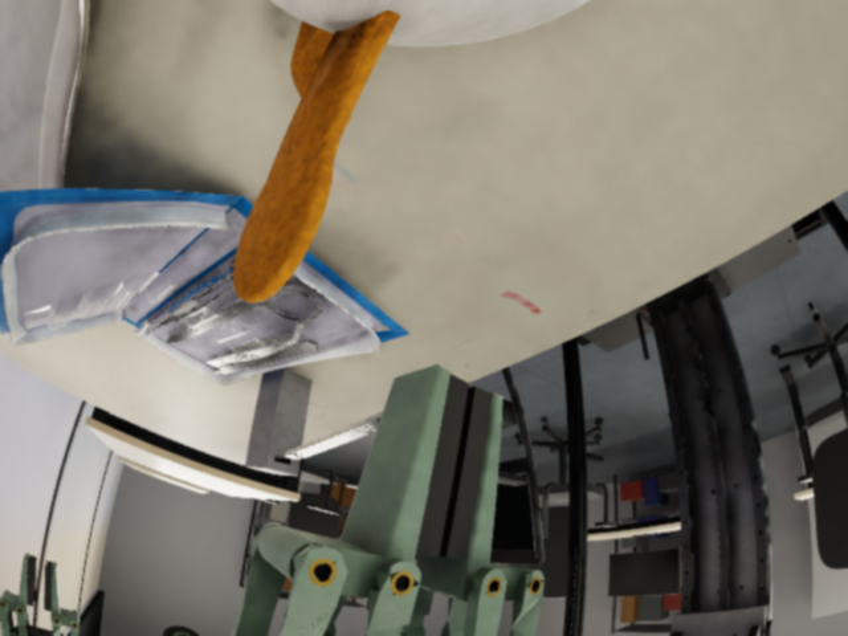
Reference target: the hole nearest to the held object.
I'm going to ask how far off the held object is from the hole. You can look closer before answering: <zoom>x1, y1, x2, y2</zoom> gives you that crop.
<zoom>230, 390, 370, 530</zoom>
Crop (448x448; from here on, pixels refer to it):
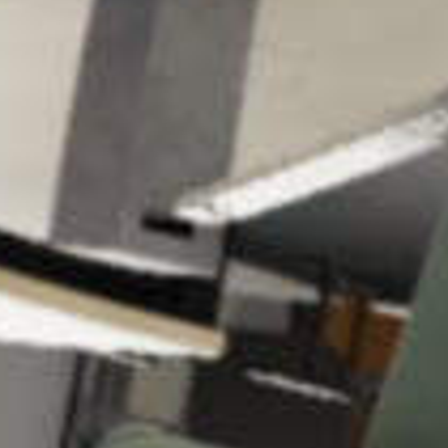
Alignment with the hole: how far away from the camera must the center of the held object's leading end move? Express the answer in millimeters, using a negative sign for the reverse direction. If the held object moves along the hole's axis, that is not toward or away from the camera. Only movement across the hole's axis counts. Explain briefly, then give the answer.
Leading end at [193, 215], hole at [168, 223]
Gap along the axis ≈ 19.0 mm
Pushed straight in, it lands at [131, 213]
Its miss has a component of 36.6 px towards the camera
Scale that way ≈ 4.4 px/mm
Offset = 36.6 / 4.4 = 8.3 mm
=> 8.3
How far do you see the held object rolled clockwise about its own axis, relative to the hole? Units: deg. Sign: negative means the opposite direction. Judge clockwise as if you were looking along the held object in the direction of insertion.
2
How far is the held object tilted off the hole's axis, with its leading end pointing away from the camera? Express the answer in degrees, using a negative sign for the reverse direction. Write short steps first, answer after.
Leading end at [193, 215]
50 mm back along its center line: [330, 162]
If it were straight, that would be at [403, 215]
The difference has a component of 61.8 px towards the camera
At about 5.04 px/mm, that's 61.8 / 5.04 = 12.3 mm
Its back end leans asin(12.3 / 50) = 14° that way, so its leading end points away from the camera
=> 14
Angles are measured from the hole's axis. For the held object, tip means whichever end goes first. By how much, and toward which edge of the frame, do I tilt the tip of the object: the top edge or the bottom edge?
9° toward the top edge
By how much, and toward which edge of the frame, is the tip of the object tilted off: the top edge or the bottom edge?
9° toward the bottom edge
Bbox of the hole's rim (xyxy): [140, 204, 195, 241]
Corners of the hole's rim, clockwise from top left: [143, 204], [195, 218], [191, 241], [140, 227]
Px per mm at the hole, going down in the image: 5.3
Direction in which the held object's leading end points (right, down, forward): [-0.65, 0.43, 0.63]
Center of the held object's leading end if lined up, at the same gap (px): [231, 224]
